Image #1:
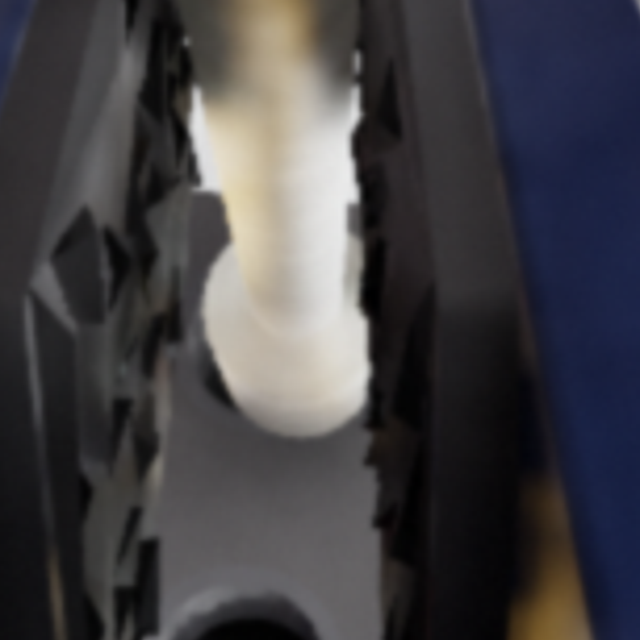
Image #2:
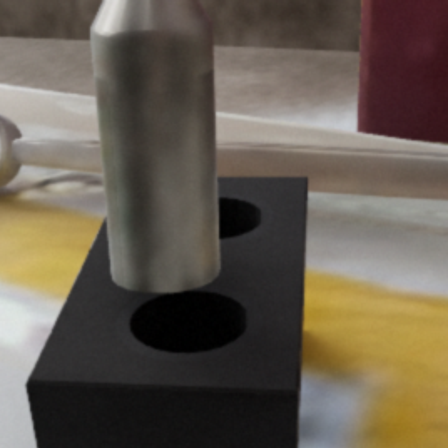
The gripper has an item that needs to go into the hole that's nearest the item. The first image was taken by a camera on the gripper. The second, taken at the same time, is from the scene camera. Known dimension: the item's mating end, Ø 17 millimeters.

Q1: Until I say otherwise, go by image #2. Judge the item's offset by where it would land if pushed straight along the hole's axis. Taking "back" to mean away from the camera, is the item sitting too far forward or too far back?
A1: too far back
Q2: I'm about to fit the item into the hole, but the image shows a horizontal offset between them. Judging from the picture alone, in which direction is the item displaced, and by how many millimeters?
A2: Left, 3.2 mm.
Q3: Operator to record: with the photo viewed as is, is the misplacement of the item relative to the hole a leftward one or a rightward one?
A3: Leftward
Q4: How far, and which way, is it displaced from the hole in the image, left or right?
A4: 3.2 mm left
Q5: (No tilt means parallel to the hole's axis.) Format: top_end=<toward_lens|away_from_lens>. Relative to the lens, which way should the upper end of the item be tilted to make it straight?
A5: top_end=toward_lens
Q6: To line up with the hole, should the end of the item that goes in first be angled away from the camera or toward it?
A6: away
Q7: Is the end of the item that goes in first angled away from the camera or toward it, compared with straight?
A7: toward
